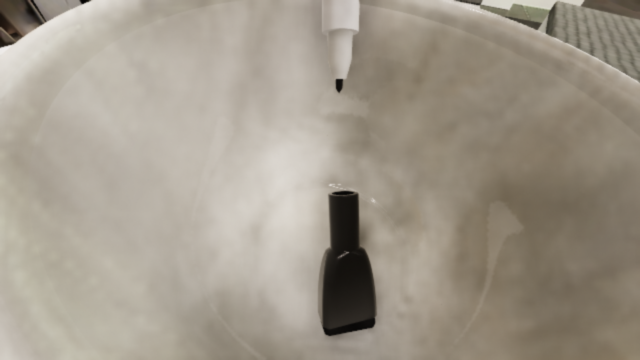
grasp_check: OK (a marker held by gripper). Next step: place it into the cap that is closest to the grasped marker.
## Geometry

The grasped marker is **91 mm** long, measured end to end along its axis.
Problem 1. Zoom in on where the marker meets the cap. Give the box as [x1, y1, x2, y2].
[150, 0, 470, 320]
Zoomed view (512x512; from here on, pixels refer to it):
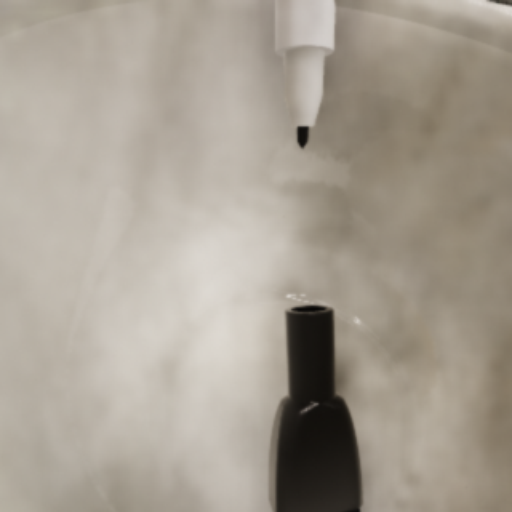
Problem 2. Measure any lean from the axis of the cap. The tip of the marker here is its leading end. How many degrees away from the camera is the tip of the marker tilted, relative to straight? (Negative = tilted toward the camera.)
11°
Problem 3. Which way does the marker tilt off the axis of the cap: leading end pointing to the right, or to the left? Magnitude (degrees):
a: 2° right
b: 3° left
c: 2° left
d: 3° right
b
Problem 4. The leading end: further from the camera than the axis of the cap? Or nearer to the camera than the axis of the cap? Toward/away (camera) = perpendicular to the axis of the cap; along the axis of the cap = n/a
Nearer
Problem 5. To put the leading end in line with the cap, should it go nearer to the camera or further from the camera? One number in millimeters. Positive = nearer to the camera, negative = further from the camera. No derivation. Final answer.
-5.3
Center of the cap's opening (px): (309, 309)
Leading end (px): (302, 149)
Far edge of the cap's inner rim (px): (308, 306)
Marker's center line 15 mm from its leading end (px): (304, 58)
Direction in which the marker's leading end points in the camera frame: [0.00, 0.95, 0.31]
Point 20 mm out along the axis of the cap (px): (305, 210)
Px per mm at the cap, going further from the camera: 0.8
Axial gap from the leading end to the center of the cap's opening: 30.7 mm
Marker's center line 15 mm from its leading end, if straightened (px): (299, 64)
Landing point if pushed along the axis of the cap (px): (308, 313)
